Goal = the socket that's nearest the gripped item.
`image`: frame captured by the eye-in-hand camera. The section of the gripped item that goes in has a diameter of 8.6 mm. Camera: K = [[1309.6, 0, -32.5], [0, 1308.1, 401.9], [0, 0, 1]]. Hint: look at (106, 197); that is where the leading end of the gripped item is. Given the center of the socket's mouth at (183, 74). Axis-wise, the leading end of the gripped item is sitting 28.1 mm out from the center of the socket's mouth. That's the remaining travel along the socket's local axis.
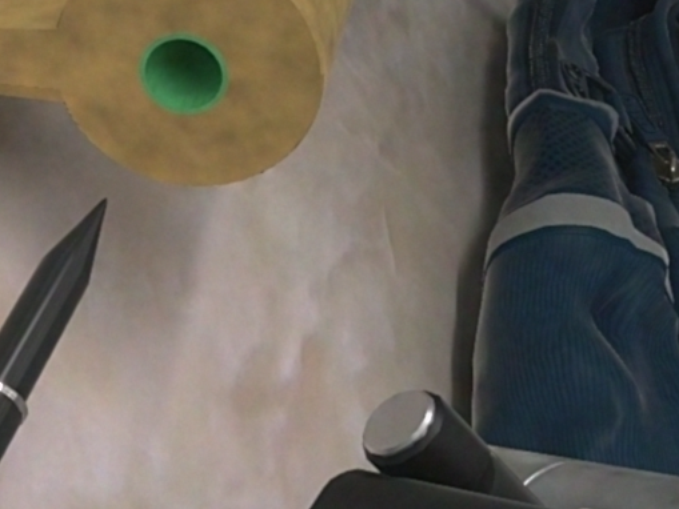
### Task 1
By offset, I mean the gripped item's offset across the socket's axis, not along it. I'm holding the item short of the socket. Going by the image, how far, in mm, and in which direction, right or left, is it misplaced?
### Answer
2.9 mm, left
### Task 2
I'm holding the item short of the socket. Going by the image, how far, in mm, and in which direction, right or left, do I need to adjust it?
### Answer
2.9 mm, right
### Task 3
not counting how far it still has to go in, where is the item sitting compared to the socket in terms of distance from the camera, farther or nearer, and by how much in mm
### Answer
farther, 7.7 mm
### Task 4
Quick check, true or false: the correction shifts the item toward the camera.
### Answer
True
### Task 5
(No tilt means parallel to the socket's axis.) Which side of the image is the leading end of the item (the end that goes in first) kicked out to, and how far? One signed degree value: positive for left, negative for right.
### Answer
-3°
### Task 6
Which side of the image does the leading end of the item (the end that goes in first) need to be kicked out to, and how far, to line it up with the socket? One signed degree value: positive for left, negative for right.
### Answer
3°
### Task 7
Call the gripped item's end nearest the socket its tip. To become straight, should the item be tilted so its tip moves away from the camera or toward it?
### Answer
It should be tilted so its tip moves away from the camera.
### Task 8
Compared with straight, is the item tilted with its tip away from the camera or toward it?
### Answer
It's tilted with its tip toward the camera.
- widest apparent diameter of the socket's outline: 79 px
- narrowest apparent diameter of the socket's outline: 69 px
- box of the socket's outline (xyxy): [144, 38, 222, 109]
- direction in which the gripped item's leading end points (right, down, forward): [0.45, -0.79, 0.42]
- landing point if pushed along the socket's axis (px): (151, 102)
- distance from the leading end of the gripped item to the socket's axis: 8.2 mm
